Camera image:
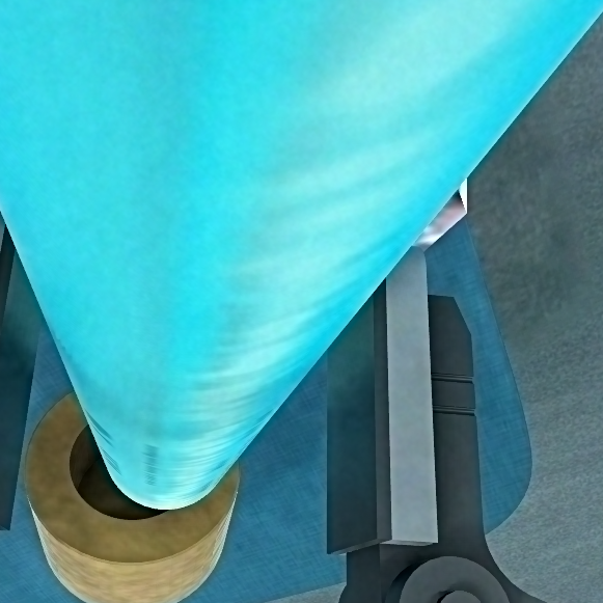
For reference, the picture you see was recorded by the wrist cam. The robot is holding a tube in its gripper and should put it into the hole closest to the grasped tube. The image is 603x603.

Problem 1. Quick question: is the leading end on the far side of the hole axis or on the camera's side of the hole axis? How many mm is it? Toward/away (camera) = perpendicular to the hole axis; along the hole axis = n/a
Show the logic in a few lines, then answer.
Leading end at x=166, y=447, hole at x=133, y=460
Gap along the axis ≈ 11.3 mm
Pushed straight in, it lands at x=165, y=463
Its miss has a component of 2.4 px towards the camera
Scale that way ≈ 2.53 px/mm
Offset = 2.4 / 2.53 = 0.9 mm
Final answer: Camera's side, 0.9 mm
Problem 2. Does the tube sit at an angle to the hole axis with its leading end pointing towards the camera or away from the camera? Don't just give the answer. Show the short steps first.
If it were straight, the tube would be seen about 29° from end-on
It's seen about 9° from end-on
Its rear end leans 29 - 9 = 20° towards the camera, so its leading end points away from the camera
Final answer: Away
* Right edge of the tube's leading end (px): x=227, y=448
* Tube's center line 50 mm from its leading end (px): x=170, y=417
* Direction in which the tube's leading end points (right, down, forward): [-0.08, 0.25, 0.97]
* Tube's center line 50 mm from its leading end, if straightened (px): x=171, y=360
